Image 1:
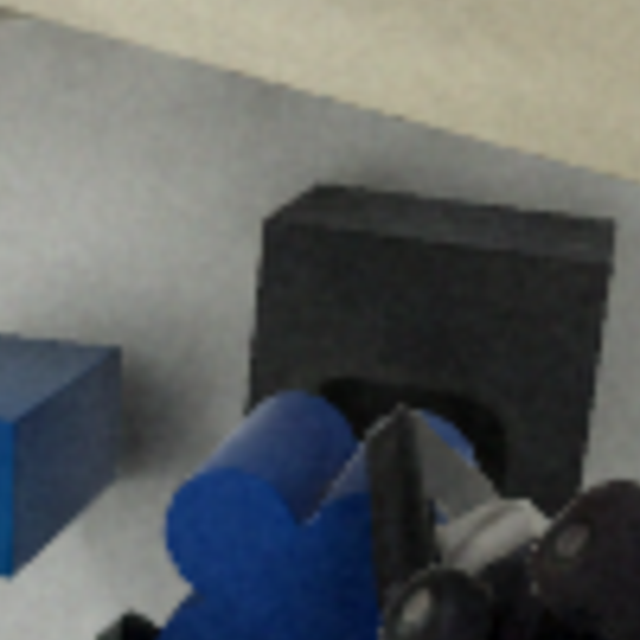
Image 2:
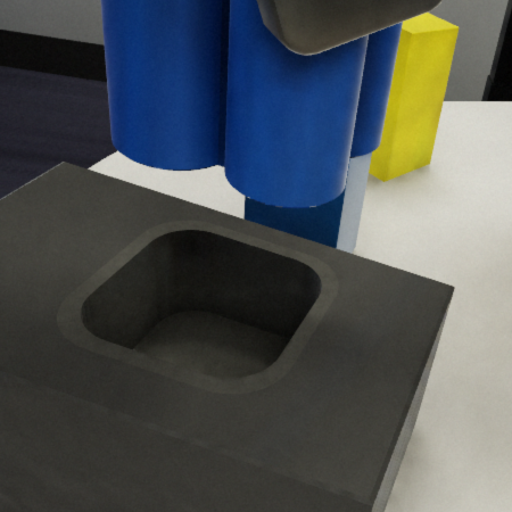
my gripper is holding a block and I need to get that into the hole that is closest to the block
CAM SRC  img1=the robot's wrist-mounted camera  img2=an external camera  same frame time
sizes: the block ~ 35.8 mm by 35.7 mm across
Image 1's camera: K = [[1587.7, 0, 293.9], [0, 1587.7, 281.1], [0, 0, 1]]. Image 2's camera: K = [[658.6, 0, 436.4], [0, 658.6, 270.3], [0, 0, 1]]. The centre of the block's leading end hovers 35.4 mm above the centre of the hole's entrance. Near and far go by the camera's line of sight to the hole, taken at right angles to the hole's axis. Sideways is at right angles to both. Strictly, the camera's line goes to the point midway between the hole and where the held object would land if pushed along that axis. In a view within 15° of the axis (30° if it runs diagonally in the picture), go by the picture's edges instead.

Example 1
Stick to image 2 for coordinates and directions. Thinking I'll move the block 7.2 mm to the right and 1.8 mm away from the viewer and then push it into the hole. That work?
Not yet. That move goes the wrong way. Shift the block 7.2 mm to the left and 1.8 mm away from the viewer. Then slide it straight in.
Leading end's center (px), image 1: (351, 516)
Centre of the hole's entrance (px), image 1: (392, 489)
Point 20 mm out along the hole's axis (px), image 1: (373, 529)
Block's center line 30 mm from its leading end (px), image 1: (308, 590)
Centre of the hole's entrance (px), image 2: (210, 295)
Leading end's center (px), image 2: (257, 138)
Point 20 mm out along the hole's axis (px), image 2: (210, 208)
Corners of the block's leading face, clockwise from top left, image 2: (84, 148), (211, 74), (392, 130), (319, 224)
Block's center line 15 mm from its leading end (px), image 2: (263, 48)
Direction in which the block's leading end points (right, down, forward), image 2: [-0.21, 0.79, 0.58]
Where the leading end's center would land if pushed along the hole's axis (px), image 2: (249, 302)
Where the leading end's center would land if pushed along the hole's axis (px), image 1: (388, 447)
